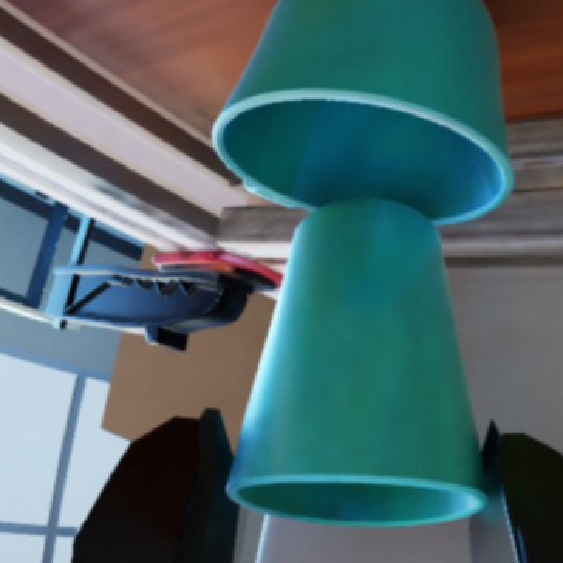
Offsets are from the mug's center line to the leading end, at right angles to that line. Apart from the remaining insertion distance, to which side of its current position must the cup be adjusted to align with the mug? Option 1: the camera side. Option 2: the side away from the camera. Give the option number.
1
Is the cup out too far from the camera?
Yes
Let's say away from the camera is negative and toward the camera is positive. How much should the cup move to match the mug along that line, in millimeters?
+11 mm
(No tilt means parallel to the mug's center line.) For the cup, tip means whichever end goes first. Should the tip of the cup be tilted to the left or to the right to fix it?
The tip should be tilted to the right.
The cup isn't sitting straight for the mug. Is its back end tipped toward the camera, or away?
Toward
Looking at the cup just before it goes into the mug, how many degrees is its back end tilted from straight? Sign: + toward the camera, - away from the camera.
+19.7°
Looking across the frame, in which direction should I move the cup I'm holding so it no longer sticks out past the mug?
To the left.
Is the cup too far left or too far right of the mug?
right
